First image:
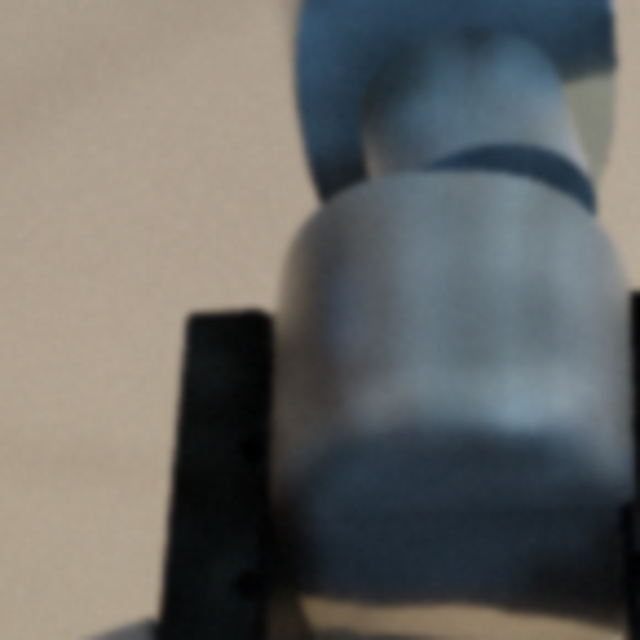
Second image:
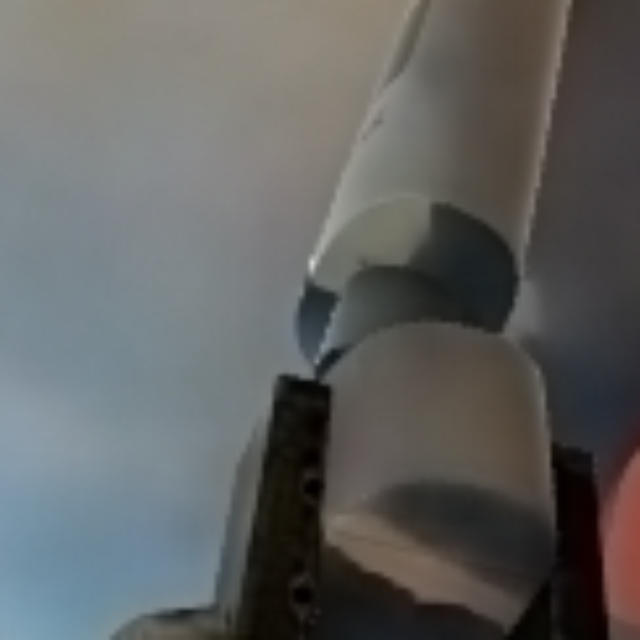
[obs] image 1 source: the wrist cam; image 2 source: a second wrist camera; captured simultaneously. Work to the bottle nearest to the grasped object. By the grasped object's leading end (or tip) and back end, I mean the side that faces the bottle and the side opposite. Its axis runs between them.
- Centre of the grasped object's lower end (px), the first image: (460, 351)
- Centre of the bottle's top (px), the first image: (490, 225)
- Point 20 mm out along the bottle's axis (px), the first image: (541, 414)
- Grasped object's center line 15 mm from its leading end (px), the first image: (461, 514)
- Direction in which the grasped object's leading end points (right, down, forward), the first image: [-0.05, -0.85, 0.53]
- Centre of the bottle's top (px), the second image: (379, 390)
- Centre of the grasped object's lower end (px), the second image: (406, 445)
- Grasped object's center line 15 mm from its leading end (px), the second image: (404, 560)
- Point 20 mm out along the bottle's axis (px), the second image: (339, 528)
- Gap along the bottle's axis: 9.1 mm
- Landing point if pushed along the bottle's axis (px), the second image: (421, 385)
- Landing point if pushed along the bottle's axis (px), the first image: (440, 269)

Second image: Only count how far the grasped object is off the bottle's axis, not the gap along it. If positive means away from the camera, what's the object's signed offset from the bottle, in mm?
-3.5 mm

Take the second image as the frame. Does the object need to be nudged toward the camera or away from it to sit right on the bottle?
Away from it

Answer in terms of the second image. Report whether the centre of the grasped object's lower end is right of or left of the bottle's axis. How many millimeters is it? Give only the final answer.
5.2 mm right

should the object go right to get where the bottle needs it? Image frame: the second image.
no

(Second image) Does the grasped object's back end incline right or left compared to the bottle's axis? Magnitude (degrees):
11° right

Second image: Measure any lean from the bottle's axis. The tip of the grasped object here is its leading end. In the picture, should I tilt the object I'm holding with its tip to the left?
No

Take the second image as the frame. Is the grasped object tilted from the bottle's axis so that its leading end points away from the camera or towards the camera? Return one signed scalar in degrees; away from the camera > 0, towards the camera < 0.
3

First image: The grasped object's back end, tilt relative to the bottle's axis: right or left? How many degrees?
11° left

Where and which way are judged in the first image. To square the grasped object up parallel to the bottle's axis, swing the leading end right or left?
Left
